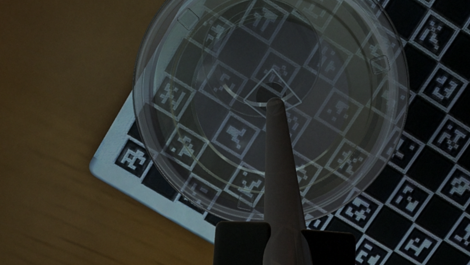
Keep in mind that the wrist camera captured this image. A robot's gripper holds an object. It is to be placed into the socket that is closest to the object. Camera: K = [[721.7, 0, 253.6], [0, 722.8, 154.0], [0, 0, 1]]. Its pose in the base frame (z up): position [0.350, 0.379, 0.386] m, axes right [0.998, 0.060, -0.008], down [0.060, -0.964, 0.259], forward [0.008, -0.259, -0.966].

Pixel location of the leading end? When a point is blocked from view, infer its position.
(275, 106)

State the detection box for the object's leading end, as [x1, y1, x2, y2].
[266, 97, 284, 116]

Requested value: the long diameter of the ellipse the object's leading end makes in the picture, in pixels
19 px

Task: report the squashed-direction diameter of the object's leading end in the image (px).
19 px

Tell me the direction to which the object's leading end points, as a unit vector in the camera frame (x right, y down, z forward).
[0.02, -0.19, 0.98]

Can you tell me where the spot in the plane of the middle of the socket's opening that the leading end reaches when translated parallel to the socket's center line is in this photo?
(273, 89)

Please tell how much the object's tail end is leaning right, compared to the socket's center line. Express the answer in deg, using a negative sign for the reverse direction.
-1

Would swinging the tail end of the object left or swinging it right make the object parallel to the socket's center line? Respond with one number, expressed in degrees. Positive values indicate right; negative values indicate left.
+1

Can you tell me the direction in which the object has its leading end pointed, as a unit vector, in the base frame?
[0.02, -0.07, -1.00]

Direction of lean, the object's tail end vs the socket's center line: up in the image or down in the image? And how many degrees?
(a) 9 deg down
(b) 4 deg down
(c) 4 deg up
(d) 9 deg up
c

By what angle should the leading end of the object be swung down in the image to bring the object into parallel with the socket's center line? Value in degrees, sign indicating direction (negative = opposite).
-4

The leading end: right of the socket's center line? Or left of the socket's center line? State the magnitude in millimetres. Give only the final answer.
0 mm

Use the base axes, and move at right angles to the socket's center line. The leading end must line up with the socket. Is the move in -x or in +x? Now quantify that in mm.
0 mm

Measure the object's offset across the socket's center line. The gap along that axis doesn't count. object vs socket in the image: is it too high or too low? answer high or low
high

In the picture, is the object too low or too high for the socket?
It's too high in the picture.
